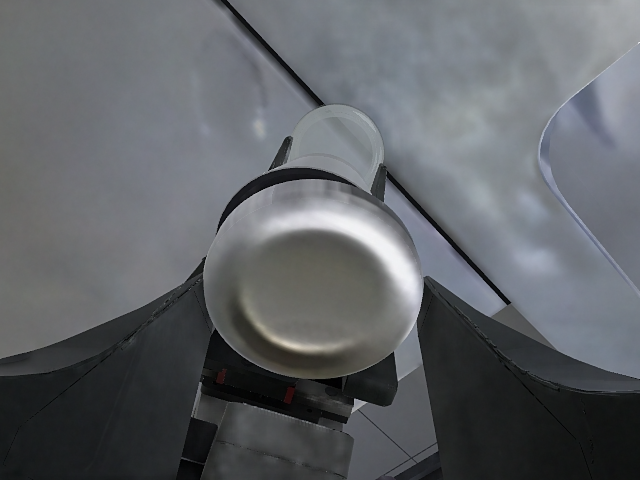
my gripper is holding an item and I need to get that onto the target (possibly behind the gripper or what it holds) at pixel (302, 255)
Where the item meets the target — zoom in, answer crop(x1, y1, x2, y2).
crop(110, 40, 470, 400)
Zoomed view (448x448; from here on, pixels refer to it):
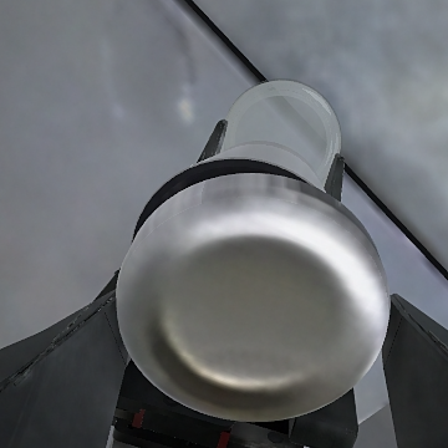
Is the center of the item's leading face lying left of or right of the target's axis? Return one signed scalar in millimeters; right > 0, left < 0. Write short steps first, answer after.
Leading end at [253, 294], target at [239, 267]
Gap along the axis ≈ 16.1 mm
Pushed straight on, it lands at [260, 268]
Its miss has a component of 19.7 px right
Scale that way ≈ 3.64 px/mm
Offset = 19.7 / 3.64 = 5.4 mm
Final answer: 5.4
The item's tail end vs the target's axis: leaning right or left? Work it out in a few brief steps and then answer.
Leading end at [253, 294]
10 mm back along its center line: [252, 317]
If it were straight, that would be at [249, 313]
The difference has a component of 4.3 px right
At about 4.26 px/mm, that's 4.3 / 4.26 = 1.0 mm
Its tail end leans asin(1.0 / 10) = 6° that way, so its leading end points left
Final answer: right
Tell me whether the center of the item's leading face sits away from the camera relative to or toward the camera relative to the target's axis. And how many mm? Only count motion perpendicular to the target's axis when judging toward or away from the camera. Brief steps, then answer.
Leading end at [253, 294], target at [239, 267]
Gap along the axis ≈ 16.1 mm
Pushed straight on, it lands at [260, 268]
Its miss has a component of 4.9 px toward the camera
Scale that way ≈ 3.3 px/mm
Offset = 4.9 / 3.3 = 1.5 mm
Final answer: 1.5 mm toward
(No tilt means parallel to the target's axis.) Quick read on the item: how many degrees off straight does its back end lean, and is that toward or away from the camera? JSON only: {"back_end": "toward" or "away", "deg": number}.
{"back_end": "away", "deg": 5}
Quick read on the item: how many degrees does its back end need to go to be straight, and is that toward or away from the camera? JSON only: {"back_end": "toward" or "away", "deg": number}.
{"back_end": "toward", "deg": 5}
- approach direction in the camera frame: [0.10, -0.37, 0.92]
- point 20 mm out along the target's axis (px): [229, 300]
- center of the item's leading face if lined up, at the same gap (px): [231, 293]
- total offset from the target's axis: 5.6 mm
